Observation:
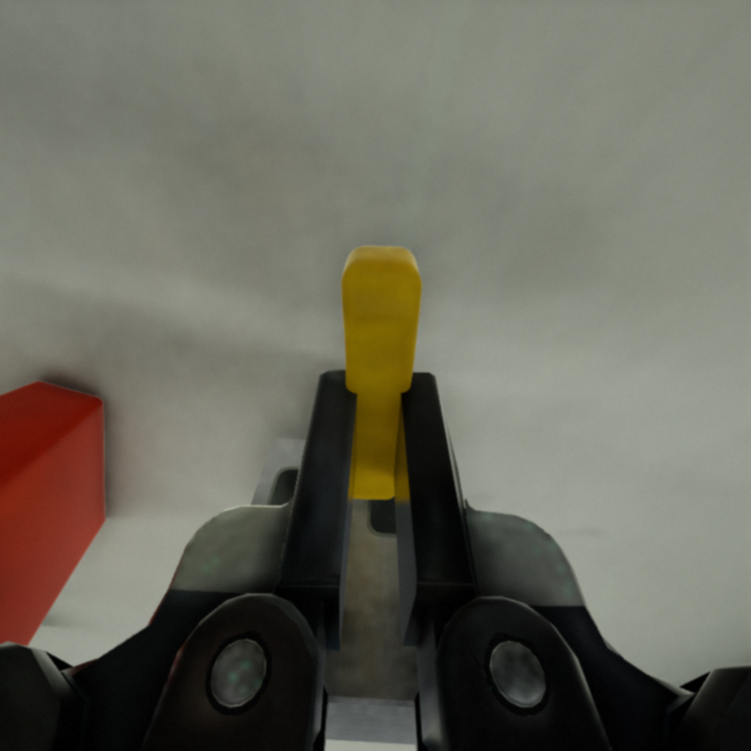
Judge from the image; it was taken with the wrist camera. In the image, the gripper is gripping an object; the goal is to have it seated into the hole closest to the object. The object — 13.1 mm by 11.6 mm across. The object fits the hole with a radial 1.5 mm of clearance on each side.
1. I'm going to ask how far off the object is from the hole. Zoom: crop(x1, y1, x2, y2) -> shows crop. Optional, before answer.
crop(250, 280, 580, 610)
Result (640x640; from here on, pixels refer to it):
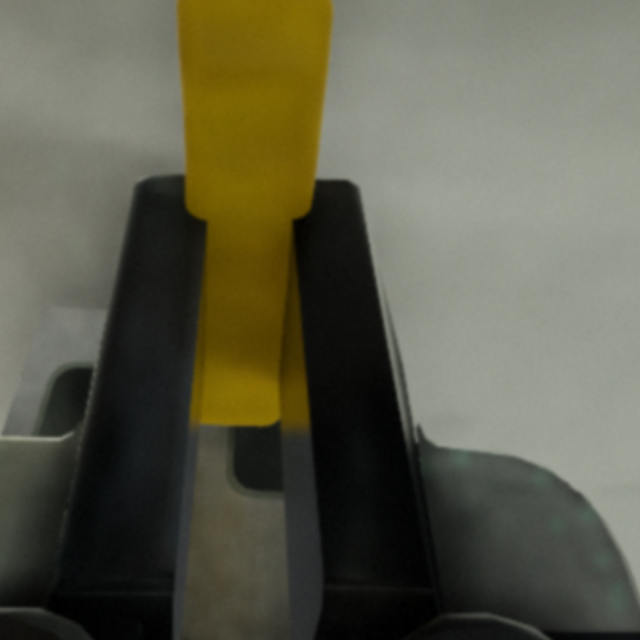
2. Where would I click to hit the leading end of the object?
(236, 390)
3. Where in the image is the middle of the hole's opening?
(292, 431)
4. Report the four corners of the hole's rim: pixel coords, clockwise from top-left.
(237, 375), (344, 381), (355, 496), (231, 489)
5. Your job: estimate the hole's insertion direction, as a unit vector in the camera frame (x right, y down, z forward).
[-0.05, 0.78, 0.63]
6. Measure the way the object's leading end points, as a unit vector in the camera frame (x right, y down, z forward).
[-0.03, 0.80, 0.59]
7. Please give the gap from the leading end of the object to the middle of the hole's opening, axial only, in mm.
8
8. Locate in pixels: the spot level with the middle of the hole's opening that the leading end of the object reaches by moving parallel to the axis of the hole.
(233, 429)
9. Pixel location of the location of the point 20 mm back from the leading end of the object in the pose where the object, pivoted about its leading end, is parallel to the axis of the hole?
(244, 274)
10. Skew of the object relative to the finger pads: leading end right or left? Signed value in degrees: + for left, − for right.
0
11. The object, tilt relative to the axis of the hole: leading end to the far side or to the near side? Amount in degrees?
2° to the near side
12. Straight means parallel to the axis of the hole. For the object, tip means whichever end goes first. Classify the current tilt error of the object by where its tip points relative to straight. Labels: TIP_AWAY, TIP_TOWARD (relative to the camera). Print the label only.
TIP_TOWARD
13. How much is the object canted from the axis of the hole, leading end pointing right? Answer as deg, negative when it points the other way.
1
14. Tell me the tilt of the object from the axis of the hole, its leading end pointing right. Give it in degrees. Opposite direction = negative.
1
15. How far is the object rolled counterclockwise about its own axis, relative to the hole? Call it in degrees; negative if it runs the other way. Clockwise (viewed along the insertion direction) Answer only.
0
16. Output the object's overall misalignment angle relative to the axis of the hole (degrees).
3
